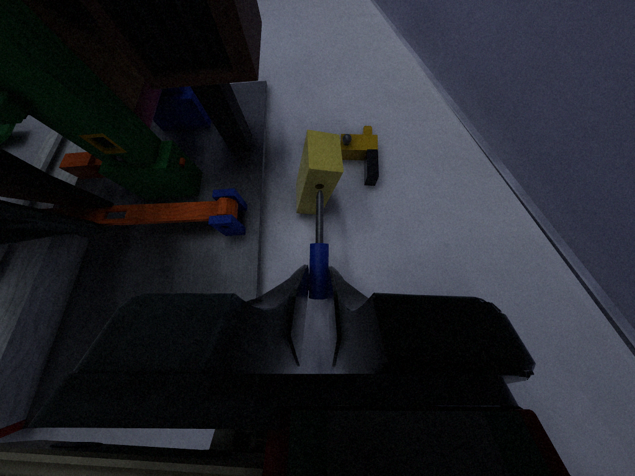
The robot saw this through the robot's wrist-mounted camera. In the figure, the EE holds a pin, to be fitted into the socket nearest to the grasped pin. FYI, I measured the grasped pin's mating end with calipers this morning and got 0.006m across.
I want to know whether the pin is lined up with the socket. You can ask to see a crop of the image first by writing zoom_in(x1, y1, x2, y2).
zoom_in(280, 140, 380, 240)
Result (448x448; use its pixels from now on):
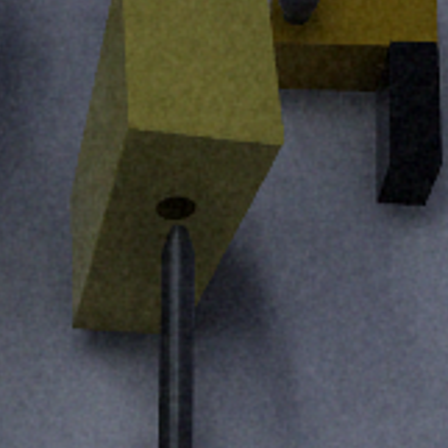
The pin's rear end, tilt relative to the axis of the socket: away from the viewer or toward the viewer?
away
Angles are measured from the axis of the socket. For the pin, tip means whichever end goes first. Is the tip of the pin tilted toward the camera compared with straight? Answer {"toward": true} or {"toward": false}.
{"toward": true}
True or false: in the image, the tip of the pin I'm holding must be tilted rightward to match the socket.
False
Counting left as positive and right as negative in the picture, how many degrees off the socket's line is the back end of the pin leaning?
4°
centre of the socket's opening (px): (175, 208)
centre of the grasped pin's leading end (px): (178, 227)
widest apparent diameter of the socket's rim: 40 px
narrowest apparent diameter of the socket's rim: 23 px
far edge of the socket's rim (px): (176, 219)
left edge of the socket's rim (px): (155, 209)
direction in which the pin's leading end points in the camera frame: [0.01, -0.99, 0.16]
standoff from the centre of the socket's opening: 3.8 mm
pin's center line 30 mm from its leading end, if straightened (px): (188, 381)
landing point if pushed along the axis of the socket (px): (177, 208)
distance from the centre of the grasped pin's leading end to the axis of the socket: 0.3 mm
